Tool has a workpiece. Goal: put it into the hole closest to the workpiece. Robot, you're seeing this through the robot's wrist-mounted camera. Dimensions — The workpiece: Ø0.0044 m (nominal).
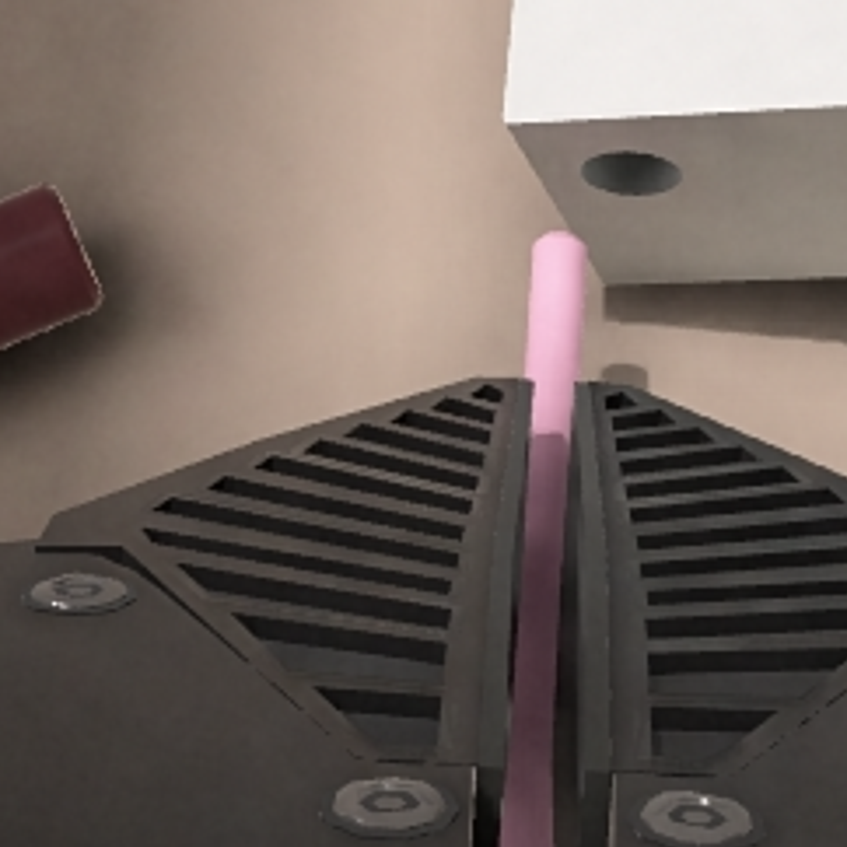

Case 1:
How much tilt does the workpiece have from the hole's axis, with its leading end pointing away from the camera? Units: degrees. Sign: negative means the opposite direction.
0
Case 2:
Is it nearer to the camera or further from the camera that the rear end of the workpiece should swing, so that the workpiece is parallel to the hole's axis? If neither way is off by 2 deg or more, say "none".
none
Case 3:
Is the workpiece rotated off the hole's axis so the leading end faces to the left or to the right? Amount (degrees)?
1 deg left
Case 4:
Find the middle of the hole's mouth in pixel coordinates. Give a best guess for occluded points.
(631, 174)
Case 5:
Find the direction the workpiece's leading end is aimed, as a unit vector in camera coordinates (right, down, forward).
[0.04, -0.91, 0.42]
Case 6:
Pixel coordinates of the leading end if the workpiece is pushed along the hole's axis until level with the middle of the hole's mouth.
(565, 181)
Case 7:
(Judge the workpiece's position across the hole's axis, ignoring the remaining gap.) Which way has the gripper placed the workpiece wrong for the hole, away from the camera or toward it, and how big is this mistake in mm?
Away from the camera, 2.3 mm.
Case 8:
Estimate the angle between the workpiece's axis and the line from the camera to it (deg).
66
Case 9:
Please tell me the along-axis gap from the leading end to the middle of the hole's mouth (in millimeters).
5.2
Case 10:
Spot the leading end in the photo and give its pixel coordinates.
(560, 238)
